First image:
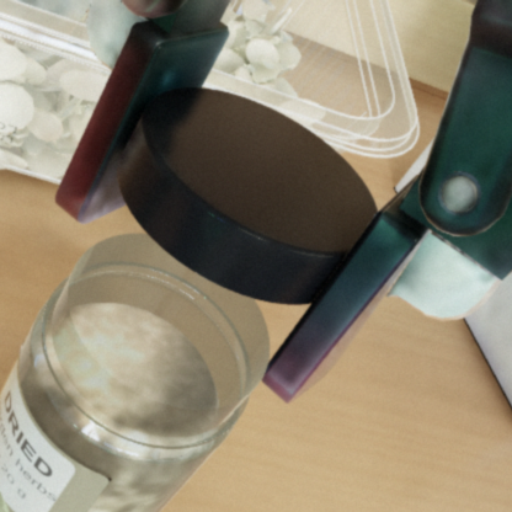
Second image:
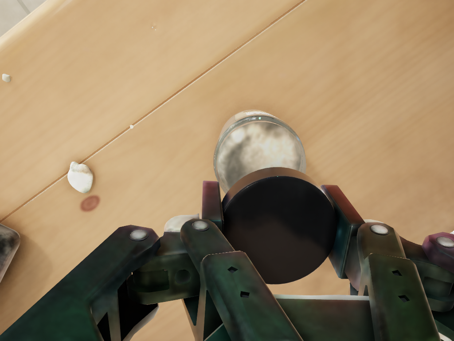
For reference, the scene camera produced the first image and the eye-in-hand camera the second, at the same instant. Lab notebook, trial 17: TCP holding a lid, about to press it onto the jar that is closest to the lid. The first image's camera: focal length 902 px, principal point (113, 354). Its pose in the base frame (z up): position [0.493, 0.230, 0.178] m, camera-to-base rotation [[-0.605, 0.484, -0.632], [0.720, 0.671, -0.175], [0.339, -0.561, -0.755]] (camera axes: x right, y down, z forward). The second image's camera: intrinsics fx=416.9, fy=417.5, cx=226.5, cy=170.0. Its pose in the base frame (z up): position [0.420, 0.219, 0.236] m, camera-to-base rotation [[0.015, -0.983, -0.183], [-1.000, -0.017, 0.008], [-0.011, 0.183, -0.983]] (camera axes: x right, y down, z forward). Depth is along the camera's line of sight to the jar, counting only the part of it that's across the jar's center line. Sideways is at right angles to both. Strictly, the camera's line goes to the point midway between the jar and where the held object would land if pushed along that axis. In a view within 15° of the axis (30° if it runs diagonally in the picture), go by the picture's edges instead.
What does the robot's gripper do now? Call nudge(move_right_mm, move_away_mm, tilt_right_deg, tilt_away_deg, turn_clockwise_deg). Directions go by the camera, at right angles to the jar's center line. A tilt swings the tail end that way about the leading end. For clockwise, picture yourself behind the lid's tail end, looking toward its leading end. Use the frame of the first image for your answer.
nudge(0.5, -19.6, 2, -8, 0)
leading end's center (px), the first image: (234, 214)
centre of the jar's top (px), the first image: (172, 315)
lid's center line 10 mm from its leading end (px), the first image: (262, 167)
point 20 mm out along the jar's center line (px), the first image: (225, 234)
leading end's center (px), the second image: (273, 220)
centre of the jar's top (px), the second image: (261, 167)
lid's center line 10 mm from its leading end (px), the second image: (278, 232)
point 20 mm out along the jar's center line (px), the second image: (265, 177)
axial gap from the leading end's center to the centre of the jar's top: 9 mm
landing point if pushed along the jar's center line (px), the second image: (271, 214)
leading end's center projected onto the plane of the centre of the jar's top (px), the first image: (212, 248)

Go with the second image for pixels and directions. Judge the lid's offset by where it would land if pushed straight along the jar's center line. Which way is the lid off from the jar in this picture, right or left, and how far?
Right, 5 mm

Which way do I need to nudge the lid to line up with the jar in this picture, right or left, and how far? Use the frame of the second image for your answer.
Left, 5 mm

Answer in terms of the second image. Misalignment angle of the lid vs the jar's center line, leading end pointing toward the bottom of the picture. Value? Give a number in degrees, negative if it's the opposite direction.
-8

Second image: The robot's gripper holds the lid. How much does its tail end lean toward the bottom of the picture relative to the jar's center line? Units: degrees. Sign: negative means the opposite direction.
+8
